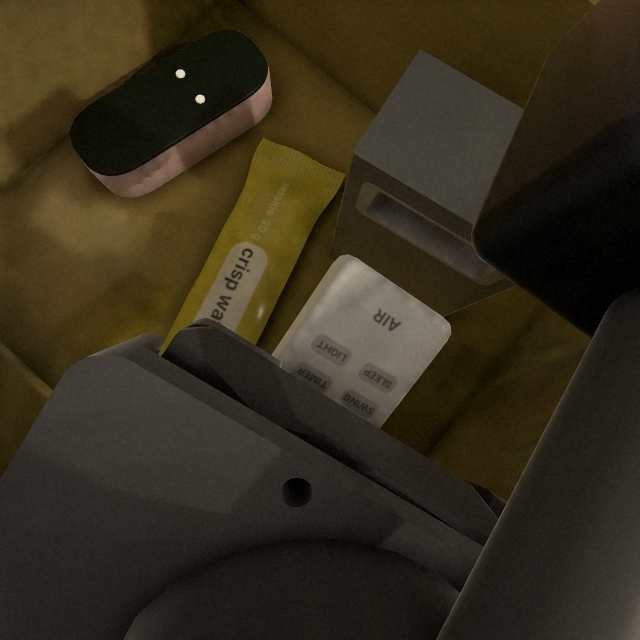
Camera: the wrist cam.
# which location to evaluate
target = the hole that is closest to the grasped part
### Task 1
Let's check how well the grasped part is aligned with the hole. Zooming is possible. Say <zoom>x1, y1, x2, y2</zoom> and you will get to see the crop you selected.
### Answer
<zoom>260, 140, 600, 480</zoom>
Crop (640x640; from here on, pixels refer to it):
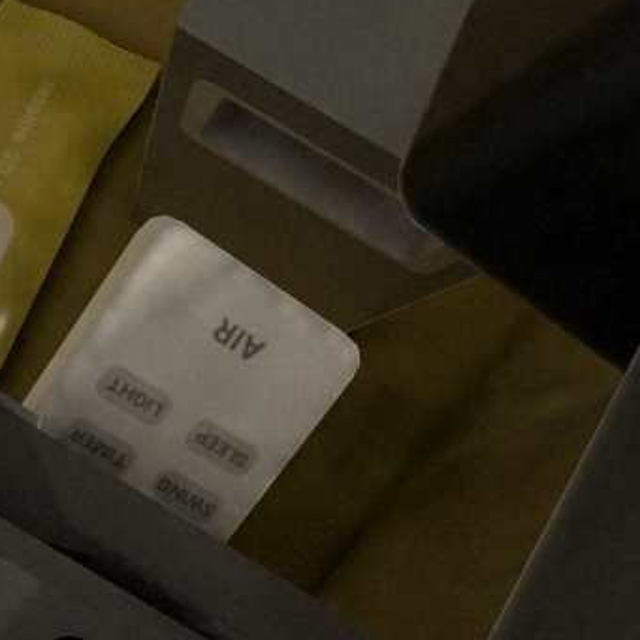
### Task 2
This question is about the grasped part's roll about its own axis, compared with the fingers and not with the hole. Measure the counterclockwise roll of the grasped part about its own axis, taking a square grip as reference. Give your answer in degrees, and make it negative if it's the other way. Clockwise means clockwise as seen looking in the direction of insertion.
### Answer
-6
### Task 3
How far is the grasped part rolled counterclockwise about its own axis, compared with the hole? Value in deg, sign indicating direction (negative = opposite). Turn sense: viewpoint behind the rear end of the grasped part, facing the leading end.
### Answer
-16
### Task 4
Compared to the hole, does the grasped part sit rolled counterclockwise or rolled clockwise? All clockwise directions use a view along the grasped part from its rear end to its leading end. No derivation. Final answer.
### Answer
Clockwise
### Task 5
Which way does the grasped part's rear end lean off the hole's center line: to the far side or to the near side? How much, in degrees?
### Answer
Far side, 19°
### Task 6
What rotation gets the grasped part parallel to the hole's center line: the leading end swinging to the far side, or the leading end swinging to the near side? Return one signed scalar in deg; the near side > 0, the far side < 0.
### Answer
-19
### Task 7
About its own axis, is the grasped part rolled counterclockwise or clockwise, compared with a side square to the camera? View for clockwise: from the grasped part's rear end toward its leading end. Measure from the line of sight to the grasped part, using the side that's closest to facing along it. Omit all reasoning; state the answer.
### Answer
Clockwise
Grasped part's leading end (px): [263, 277]
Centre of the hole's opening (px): [317, 183]
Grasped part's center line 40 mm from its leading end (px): [141, 446]
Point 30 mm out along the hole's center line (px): [239, 314]
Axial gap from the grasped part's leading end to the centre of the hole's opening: 22 mm
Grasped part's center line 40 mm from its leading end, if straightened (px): [152, 464]
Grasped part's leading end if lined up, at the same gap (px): [261, 277]
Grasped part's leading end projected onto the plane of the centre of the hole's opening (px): [319, 183]
